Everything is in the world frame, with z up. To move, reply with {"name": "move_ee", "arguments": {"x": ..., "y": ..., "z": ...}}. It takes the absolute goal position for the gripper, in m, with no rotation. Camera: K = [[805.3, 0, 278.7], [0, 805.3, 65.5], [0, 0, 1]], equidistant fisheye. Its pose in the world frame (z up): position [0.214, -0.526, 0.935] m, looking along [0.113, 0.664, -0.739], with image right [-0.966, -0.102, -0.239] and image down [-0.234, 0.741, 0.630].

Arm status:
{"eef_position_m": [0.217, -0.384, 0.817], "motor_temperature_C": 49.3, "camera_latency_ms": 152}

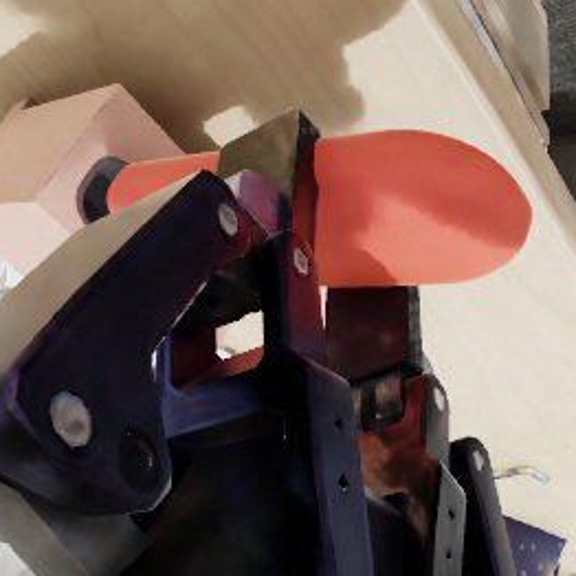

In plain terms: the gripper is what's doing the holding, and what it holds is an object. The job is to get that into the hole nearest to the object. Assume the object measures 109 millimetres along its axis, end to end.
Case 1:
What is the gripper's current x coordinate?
0.217
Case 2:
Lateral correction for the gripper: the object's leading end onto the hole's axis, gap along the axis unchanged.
{"name": "move_ee", "arguments": {"x": 0.216, "y": -0.383, "z": 0.816}}
